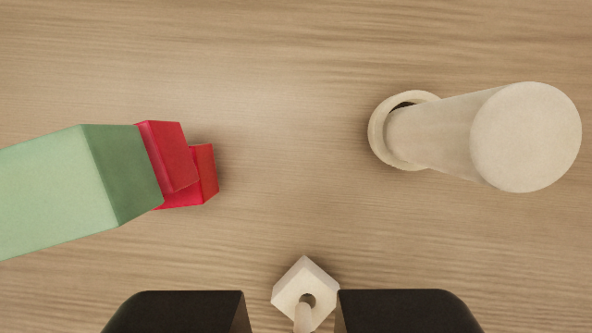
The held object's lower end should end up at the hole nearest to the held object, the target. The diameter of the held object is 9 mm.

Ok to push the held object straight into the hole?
Not yet. Shift the held object 2.7 mm to the right and 3.3 mm nearer to the camera. Then guide it straight in.
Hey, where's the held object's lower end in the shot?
(302, 309)
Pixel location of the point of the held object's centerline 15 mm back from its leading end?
(302, 327)
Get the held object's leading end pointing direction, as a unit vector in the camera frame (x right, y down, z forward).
[0.03, -0.12, 0.99]
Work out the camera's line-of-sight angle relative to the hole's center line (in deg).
32°
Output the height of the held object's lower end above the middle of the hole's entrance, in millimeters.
1.7 mm
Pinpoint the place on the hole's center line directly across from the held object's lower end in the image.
(307, 303)
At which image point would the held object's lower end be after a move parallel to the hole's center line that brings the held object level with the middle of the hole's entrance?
(302, 307)
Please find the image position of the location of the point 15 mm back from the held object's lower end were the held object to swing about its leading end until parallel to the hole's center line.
(302, 327)
